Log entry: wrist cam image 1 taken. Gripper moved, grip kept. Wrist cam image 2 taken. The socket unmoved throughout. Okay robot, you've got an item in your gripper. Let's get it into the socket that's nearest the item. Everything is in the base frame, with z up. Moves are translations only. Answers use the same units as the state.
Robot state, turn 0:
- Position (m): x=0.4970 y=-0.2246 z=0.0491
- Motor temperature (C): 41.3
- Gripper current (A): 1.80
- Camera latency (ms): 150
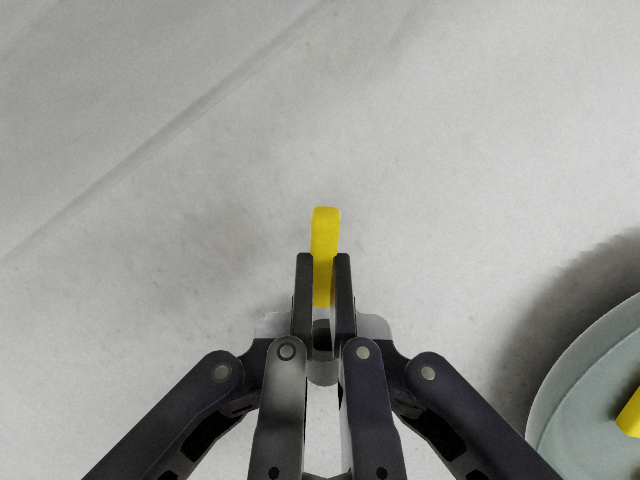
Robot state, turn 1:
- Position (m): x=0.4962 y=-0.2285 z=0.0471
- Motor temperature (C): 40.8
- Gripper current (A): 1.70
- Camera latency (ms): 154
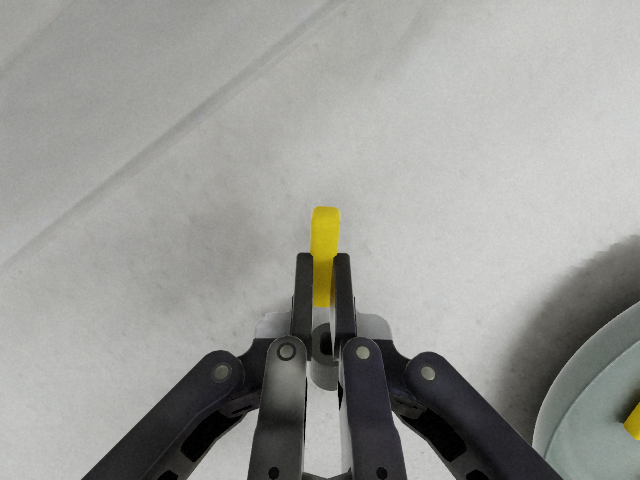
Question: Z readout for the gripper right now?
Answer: 0.0471
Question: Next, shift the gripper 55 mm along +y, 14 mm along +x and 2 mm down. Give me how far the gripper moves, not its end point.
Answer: x=0.0140 y=0.0550 z=-0.0020
